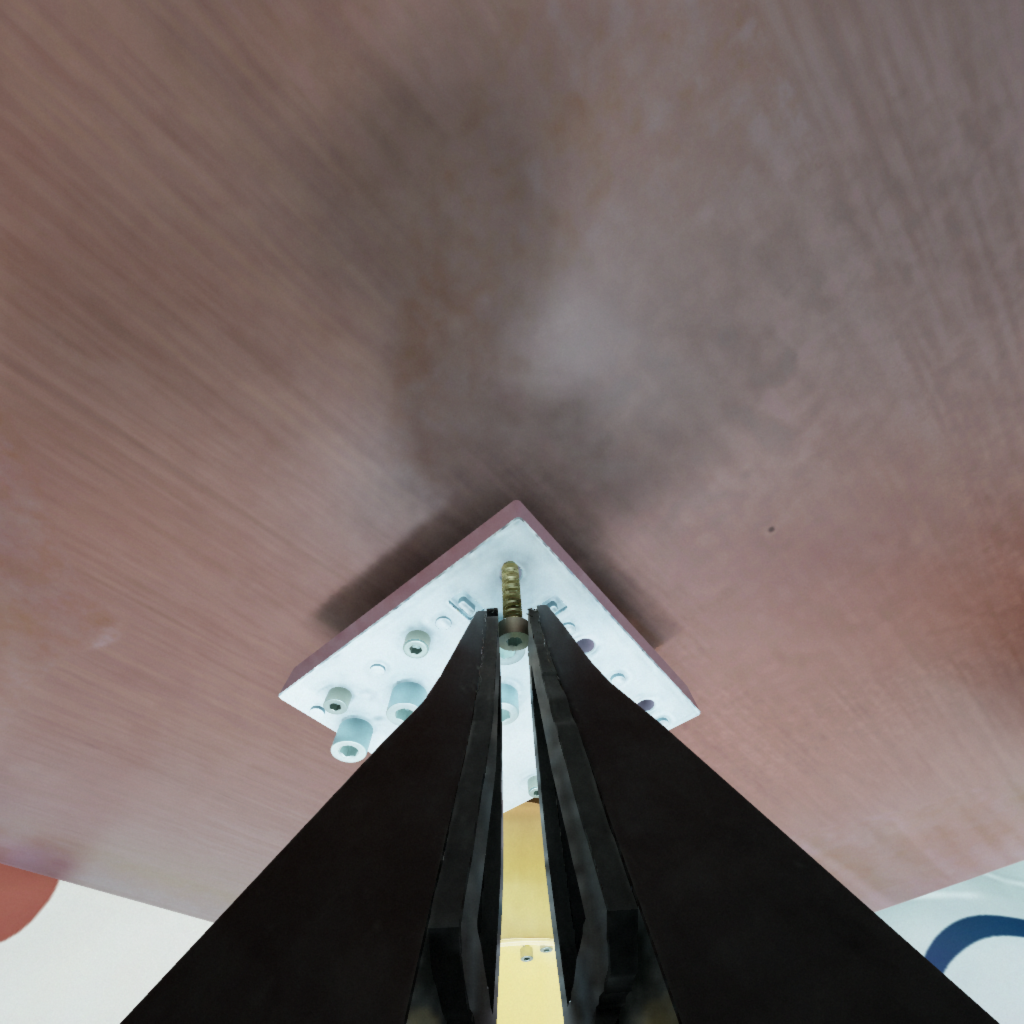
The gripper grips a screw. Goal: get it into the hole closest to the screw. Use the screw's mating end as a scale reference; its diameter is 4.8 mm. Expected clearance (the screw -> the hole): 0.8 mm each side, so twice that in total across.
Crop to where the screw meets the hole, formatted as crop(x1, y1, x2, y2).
crop(440, 490, 640, 690)
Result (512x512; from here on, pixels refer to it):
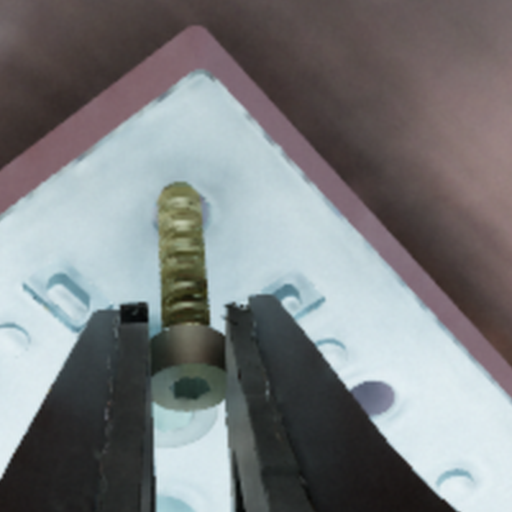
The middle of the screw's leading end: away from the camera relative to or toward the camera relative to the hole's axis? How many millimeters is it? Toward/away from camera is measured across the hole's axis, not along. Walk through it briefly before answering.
Leading end at [178, 191], hole at [181, 215]
Gap along the axis ≈ 4.0 mm
Pushed straight in, it lands at [176, 171]
Its miss has a component of 43.2 px toward the camera
Scale that way ≈ 7.17 px/mm
Offset = 43.2 / 7.17 = 6.0 mm
Final answer: Toward, 6.0 mm
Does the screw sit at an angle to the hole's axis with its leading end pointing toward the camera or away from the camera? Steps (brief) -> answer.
If it were straight, the screw would be seen about 34° from end-on
It's seen about 48° from end-on
Its tail end leans 48 - 34 = 14° away from the camera, so its leading end points toward the camera
Final answer: Toward
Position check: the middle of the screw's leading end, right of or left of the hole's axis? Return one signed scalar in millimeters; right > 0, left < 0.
-0.3
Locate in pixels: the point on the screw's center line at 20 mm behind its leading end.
[187, 346]
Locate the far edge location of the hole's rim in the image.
[183, 237]
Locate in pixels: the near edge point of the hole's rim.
[180, 191]
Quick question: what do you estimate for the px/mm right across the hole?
8.5
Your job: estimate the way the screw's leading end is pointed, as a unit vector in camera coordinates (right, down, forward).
[-0.05, -0.64, 0.77]
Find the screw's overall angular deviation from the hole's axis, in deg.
13 deg
